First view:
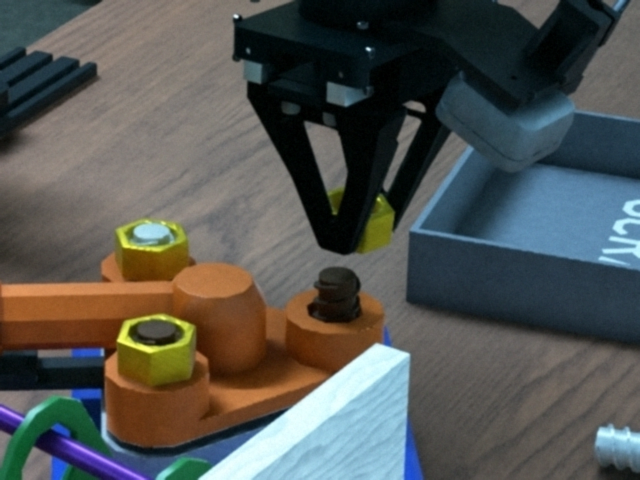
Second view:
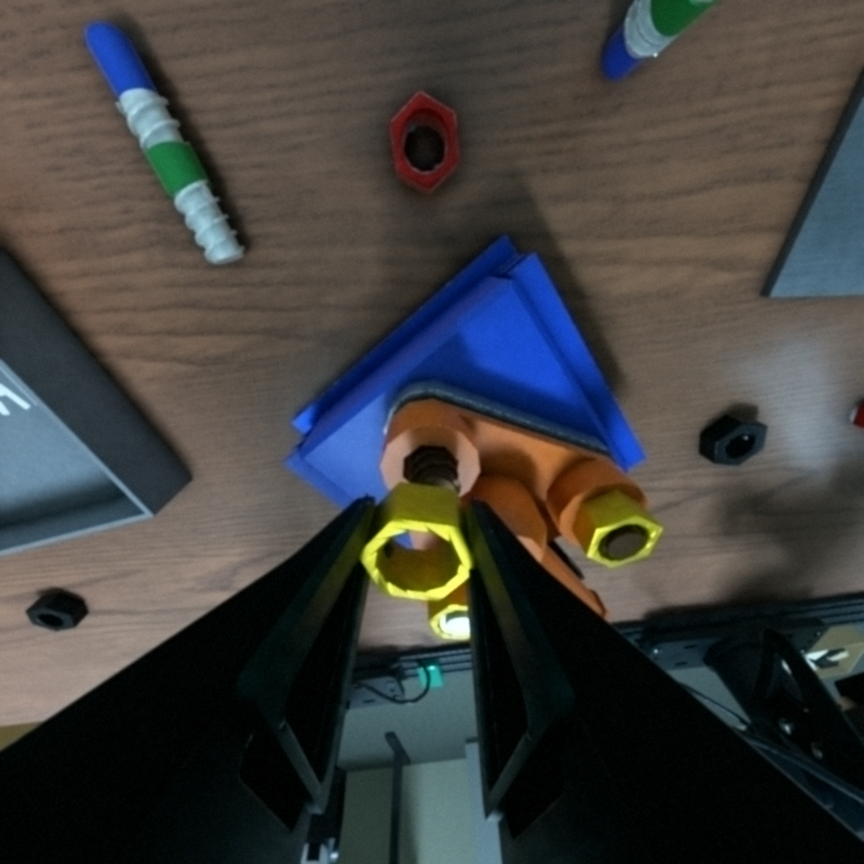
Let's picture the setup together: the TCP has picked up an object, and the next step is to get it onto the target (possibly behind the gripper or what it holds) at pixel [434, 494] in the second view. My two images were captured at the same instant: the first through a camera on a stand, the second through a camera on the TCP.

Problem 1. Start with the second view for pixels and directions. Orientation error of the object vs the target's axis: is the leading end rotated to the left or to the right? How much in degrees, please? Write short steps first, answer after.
Leading end at [420, 522]
10 mm back along its center line: [418, 546]
If it were straight, that would be at [420, 547]
The difference has a component of 1.8 px to the left
At about 3.43 px/mm, that's 1.8 / 3.43 = 0.5 mm
Its tail end leans asin(0.5 / 10) = 3° that way, so its leading end points to the right
Final answer: Right, 3°

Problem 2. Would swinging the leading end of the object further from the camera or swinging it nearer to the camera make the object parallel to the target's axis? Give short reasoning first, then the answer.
Leading end at [420, 522]
10 mm back along its center line: [418, 546]
If it were straight, that would be at [420, 547]
The difference has a component of 1.7 px nearer to the camera
At about 2.37 px/mm, that's 1.7 / 2.37 = 0.7 mm
Its tail end leans asin(0.7 / 10) = 4° that way, so its leading end points further from the camera
Final answer: Nearer

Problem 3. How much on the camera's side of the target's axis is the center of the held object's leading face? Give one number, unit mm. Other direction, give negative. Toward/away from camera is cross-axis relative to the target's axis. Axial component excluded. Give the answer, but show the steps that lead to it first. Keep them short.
The second view: leading end at [420, 522], target at [434, 494]
The first view: leading end at [350, 236], target at [337, 274]
Let g be the gap along the axis, d the offset away from the second view's camera, and s the offset to the right in the second view
s ≈ -5.4 mm
In the second view it looks 8.5 mm out along the axis: 0.65 g + 0.76 d + 0.03 s = 8.5
In the first view it looks 5.1 mm across the axis (right is positive): -0.86 d - 0.51 s = 5.1
Solving: g = 16.5 mm, d = -2.7 mm
Final answer: 2.7
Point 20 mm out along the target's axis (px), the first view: [339, 232]
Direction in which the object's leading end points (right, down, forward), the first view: [-0.11, 0.89, 0.43]
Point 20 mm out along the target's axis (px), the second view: [438, 536]
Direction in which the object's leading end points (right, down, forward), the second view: [0.01, -0.42, 0.91]
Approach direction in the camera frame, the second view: [-0.05, -0.48, 0.88]
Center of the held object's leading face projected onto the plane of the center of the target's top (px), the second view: [419, 489]
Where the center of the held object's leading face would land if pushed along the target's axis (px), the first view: [349, 271]

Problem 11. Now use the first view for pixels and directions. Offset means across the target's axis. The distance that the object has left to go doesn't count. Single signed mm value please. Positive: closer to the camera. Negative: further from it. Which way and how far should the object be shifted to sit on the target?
3.3

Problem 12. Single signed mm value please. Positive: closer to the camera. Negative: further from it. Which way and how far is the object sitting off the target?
-3.3

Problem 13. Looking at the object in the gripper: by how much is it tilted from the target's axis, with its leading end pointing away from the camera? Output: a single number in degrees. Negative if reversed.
-1
